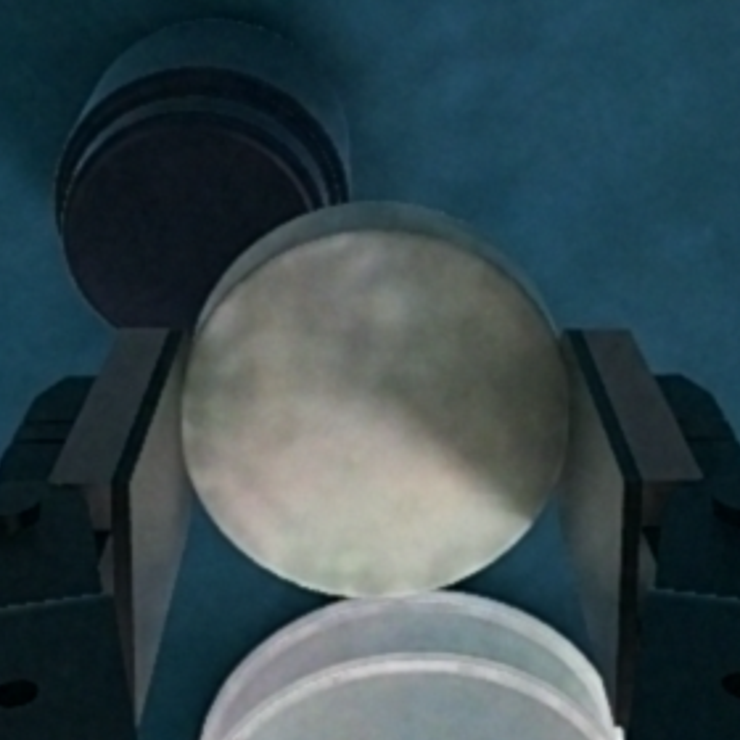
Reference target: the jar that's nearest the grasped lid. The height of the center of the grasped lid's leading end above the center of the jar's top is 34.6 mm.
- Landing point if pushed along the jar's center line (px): (373, 238)
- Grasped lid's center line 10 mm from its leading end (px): (376, 418)
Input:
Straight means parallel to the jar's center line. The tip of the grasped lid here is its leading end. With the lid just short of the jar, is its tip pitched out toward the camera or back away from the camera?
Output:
Back away from the camera
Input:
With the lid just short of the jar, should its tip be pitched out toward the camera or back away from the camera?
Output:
Out toward the camera
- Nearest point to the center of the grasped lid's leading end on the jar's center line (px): (159, 382)
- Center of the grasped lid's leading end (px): (376, 378)
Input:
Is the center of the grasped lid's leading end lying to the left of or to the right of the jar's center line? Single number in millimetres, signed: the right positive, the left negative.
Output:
23.0
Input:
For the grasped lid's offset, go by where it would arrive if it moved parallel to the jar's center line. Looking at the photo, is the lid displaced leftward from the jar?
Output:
No
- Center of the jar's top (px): (193, 241)
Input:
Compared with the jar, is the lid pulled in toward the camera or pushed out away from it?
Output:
Pulled in
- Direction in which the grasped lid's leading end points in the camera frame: [-0.03, -0.18, 0.98]
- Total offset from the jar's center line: 23.2 mm
